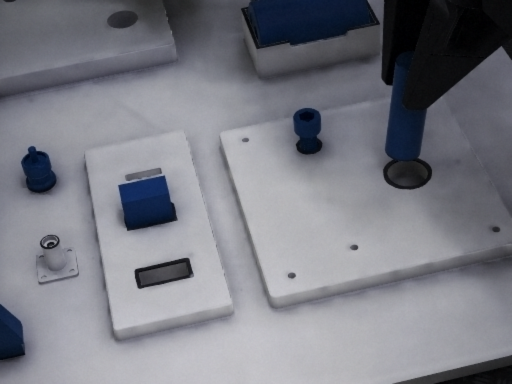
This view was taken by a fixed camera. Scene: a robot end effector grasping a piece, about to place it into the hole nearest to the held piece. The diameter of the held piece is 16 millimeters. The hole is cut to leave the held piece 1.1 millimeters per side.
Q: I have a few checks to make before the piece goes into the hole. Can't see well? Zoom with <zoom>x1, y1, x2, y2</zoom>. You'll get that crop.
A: <zoom>340, 90, 470, 220</zoom>
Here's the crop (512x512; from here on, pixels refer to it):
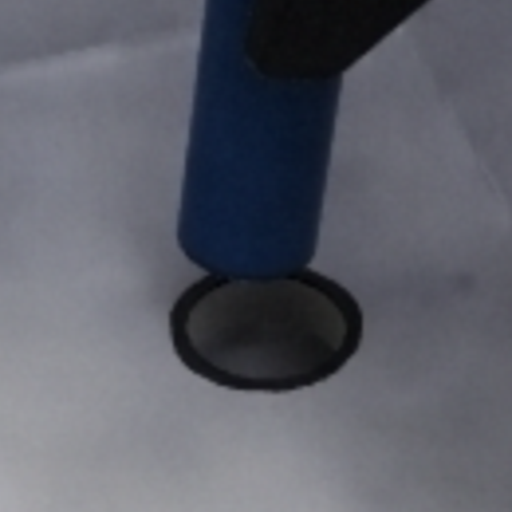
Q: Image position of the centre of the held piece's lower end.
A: (246, 240)
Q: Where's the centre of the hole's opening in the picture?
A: (265, 325)
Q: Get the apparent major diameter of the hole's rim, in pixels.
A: 159 px
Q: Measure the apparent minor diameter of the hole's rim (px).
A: 107 px
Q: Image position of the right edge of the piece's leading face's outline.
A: (316, 247)
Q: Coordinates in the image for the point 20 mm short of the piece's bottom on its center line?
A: (265, 100)
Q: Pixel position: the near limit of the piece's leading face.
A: (245, 285)
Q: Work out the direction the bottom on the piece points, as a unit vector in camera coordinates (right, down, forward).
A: [-0.02, 0.75, 0.66]
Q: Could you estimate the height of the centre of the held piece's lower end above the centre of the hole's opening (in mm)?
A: 10.2 mm
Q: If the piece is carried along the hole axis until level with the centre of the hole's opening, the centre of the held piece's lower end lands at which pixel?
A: (245, 306)
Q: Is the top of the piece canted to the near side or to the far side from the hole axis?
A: Far side
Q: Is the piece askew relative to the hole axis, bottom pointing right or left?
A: Left
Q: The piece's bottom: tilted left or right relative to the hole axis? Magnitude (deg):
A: Left, 5.3°
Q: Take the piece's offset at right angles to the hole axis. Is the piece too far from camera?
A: Yes
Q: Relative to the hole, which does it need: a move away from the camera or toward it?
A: toward
